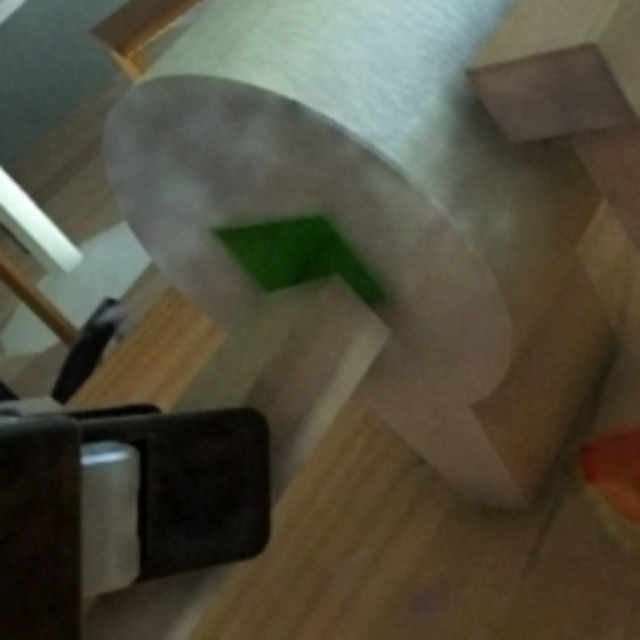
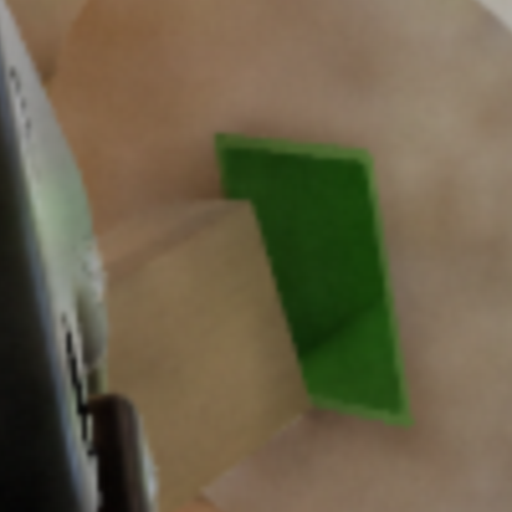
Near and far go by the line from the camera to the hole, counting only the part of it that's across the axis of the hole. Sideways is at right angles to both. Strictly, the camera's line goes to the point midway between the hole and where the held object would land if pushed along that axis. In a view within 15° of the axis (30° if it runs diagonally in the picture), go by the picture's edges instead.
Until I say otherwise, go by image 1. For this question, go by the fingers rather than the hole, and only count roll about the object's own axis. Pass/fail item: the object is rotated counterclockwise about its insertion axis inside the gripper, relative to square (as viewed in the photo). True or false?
True
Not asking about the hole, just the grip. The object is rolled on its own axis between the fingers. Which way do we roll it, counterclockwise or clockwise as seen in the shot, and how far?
Clockwise, 8°
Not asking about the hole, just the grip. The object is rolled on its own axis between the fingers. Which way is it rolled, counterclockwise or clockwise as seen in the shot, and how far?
Counterclockwise, 8°
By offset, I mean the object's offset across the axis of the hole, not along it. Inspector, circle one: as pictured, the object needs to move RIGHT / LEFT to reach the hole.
Left
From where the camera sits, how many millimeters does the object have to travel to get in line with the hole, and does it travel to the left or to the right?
8 mm, to the left
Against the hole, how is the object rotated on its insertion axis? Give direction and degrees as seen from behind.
Anticlockwise 8°
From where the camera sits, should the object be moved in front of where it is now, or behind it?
in front
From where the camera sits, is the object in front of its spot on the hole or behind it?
behind
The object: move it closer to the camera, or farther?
Closer
